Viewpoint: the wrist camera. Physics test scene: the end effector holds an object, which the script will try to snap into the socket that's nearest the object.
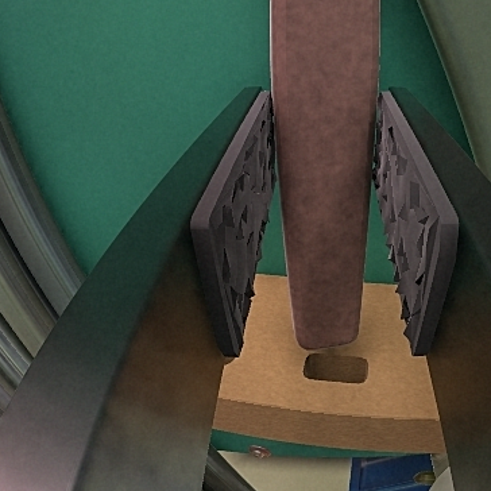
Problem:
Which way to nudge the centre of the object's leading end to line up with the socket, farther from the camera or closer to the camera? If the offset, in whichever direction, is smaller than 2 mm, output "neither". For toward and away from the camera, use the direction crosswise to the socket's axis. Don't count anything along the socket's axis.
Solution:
closer
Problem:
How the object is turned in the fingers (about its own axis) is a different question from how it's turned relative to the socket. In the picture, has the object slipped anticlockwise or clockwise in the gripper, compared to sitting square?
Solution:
anticlockwise
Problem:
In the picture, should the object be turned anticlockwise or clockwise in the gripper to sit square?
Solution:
clockwise
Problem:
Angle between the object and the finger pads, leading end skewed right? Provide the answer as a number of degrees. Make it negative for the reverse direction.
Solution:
0
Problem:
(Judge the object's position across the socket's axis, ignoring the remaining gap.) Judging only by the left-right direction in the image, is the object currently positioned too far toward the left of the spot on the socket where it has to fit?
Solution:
Yes
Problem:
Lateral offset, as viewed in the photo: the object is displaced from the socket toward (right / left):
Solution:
Left
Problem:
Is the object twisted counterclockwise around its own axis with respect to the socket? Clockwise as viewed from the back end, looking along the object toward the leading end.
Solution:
yes
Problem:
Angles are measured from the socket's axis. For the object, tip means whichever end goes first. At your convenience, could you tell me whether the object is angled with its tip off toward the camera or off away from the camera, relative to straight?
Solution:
Toward
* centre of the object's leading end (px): (326,339)
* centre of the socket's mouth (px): (336,368)
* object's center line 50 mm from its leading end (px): (326,179)
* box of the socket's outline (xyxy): [302, 353, 368, 383]
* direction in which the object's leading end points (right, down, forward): [-0.02, 0.89, 0.46]
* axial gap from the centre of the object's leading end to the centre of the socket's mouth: 10 mm
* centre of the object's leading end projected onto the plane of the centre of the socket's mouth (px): (326,360)
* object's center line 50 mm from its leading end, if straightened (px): (324,182)
